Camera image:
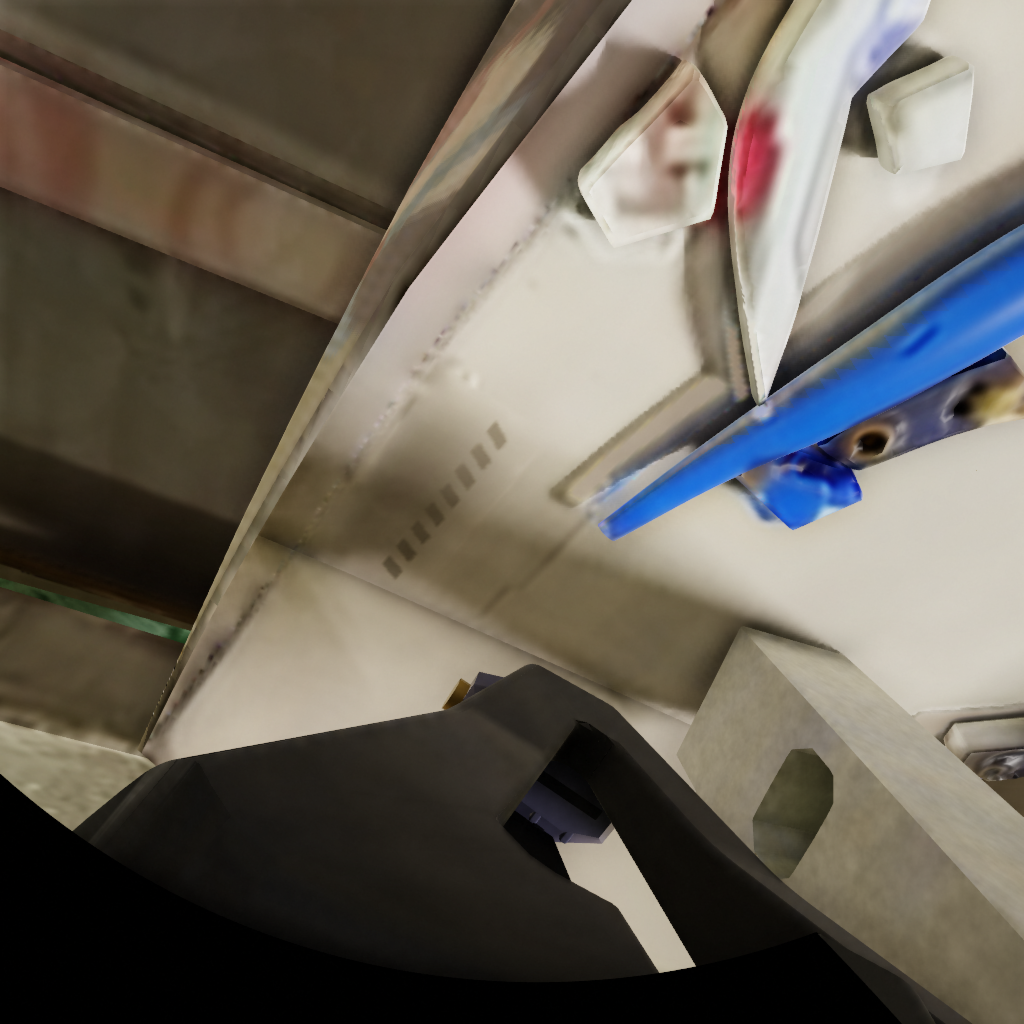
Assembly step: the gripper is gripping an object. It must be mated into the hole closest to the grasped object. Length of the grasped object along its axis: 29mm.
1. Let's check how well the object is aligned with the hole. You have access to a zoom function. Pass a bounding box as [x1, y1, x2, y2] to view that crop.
[300, 454, 870, 1024]
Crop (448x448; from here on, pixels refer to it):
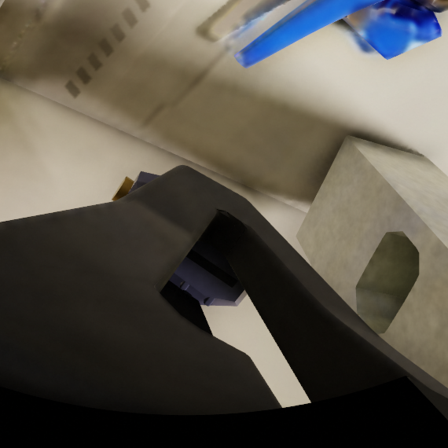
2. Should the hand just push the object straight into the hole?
Not yet. Tilt the object's tail end 21 degrees down in the image and 7 degrees closer to the camera, pivoting on its leading end. Move the object 4.4 mm up in the image. Then guide it straight in.
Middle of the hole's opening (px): (385, 281)
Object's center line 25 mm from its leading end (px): (136, 199)
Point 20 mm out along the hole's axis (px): (293, 260)
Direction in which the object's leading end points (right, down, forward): [0.83, 0.56, -0.01]
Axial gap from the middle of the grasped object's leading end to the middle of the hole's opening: 27.6 mm
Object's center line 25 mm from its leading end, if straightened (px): (118, 251)
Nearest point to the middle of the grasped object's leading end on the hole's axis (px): (256, 252)
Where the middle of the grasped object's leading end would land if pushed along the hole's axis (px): (384, 306)
